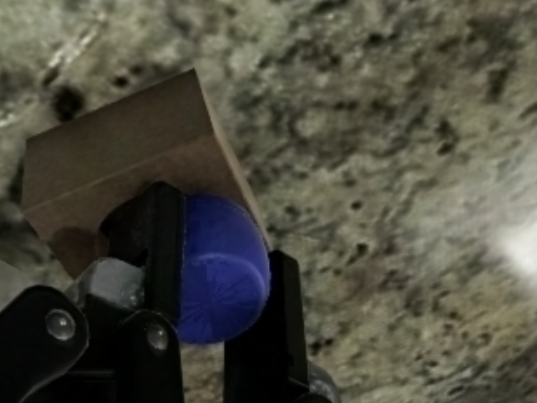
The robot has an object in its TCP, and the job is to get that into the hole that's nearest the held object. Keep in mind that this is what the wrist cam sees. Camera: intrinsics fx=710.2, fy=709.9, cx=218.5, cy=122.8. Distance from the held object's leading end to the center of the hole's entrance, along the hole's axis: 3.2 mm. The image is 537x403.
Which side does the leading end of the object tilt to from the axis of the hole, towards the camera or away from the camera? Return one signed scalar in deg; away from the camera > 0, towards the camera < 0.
8.8

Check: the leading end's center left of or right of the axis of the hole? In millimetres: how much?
Right, 9.4 mm

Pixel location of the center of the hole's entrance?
(159, 241)

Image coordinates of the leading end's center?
(197, 241)

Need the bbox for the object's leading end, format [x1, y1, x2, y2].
[138, 191, 255, 289]

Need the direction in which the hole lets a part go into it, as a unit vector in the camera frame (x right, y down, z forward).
[-0.18, -0.55, 0.81]

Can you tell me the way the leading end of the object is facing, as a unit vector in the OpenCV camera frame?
[-0.15, -0.42, 0.89]

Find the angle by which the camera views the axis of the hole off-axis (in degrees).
43.5°

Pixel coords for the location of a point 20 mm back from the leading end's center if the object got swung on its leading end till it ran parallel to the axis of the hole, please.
(210, 302)

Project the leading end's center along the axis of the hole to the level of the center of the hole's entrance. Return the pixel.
(195, 233)
